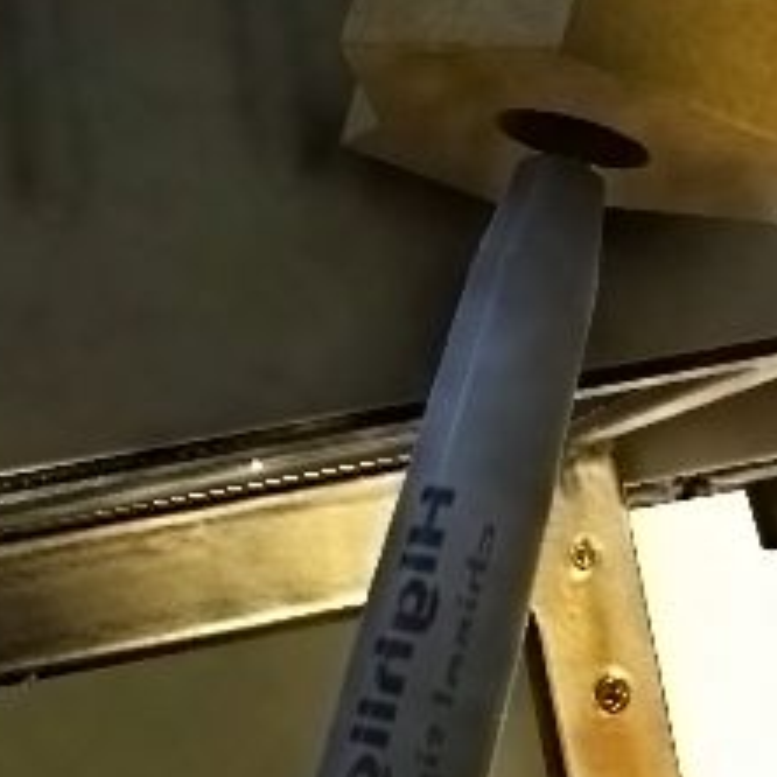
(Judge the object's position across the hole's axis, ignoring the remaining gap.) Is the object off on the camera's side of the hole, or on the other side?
the other side

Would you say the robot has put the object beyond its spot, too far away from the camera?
Yes

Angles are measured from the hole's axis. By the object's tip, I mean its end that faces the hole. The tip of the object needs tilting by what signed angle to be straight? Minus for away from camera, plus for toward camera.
+12°

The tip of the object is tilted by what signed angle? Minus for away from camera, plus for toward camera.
-12°

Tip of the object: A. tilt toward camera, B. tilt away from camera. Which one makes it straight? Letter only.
A
